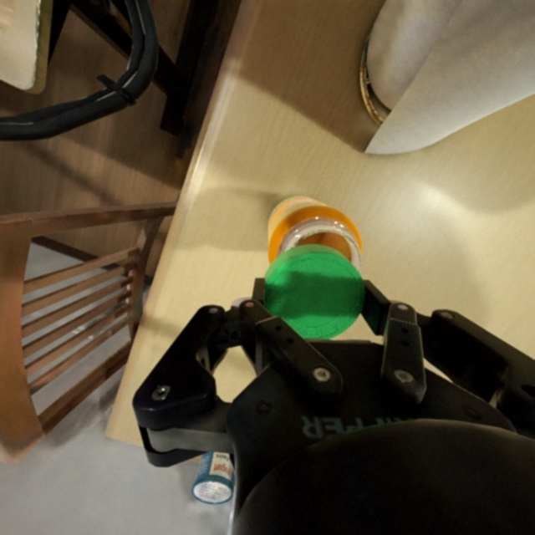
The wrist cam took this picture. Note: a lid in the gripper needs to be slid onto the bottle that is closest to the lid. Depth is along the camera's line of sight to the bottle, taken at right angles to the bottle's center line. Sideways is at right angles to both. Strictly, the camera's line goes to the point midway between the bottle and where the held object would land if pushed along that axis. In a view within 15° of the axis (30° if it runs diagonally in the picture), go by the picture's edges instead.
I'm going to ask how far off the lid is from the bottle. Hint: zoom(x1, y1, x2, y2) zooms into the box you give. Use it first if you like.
zoom(190, 160, 400, 370)
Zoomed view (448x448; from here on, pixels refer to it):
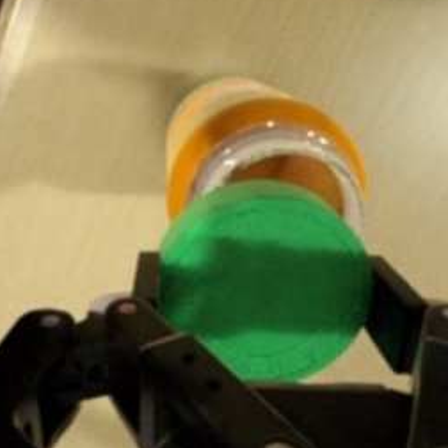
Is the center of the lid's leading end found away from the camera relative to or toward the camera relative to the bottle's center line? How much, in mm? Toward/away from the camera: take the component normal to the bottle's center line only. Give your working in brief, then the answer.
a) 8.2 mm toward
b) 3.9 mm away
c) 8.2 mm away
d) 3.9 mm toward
Leading end at [253, 275], bottle at [283, 230]
Gap along the axis ≈ 14.5 mm
Pushed straight on, it lands at [246, 258]
Its miss has a component of 9.4 px away from the camera
Scale that way ≈ 2.41 px/mm
Offset = 9.4 / 2.41 = 3.9 mm
Answer: b
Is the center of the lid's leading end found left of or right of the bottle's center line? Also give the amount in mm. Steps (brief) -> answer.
Leading end at [253, 275], bottle at [283, 230]
Gap along the axis ≈ 14.5 mm
Pushed straight on, it lands at [246, 258]
Its miss has a component of 45.6 px left
Scale that way ≈ 2.69 px/mm
Offset = 45.6 / 2.69 = 17.0 mm
Answer: Left, 17.0 mm
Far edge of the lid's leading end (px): [292, 348]
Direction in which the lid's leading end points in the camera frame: [0.00, -0.37, 0.93]
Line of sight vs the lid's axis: 29 degrees
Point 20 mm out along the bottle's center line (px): [297, 251]
